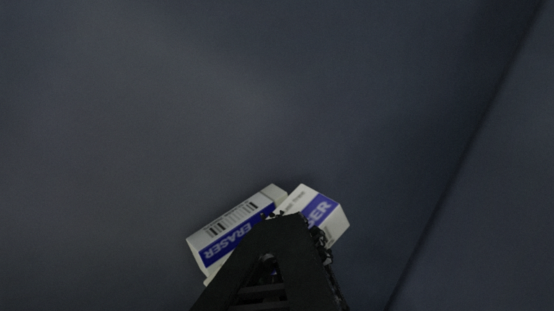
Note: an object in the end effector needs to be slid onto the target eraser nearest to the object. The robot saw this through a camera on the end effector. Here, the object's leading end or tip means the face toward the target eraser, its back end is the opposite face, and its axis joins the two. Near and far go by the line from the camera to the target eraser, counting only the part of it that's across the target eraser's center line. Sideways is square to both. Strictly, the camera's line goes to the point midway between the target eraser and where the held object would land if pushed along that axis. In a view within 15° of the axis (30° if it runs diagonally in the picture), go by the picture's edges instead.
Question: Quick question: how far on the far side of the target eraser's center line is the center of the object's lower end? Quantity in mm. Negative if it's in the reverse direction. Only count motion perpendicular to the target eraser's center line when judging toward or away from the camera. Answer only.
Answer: -21
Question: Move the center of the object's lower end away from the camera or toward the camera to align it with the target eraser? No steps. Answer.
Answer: away
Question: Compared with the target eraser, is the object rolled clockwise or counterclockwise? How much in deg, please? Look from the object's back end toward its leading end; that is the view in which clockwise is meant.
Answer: 13° counterclockwise
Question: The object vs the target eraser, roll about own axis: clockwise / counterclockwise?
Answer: counterclockwise
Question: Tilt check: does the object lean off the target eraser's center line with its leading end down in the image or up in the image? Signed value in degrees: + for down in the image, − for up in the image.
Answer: +1
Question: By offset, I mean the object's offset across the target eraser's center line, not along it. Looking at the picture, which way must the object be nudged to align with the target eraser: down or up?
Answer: Down
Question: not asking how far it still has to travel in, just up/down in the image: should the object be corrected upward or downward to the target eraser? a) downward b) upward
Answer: a
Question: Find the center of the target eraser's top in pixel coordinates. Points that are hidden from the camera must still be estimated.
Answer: (251, 236)
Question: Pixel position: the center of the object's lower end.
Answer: (261, 239)
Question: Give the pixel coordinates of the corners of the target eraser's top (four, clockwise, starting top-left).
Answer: (196, 251), (287, 191), (297, 223), (212, 284)
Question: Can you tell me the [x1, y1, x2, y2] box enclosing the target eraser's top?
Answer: [196, 191, 297, 284]
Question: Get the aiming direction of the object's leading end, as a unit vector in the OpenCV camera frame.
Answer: [-0.61, -0.30, 0.74]
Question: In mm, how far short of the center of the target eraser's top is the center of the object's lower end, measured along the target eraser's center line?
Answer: 26 mm
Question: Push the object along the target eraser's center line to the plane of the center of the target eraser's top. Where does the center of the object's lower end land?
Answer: (221, 206)
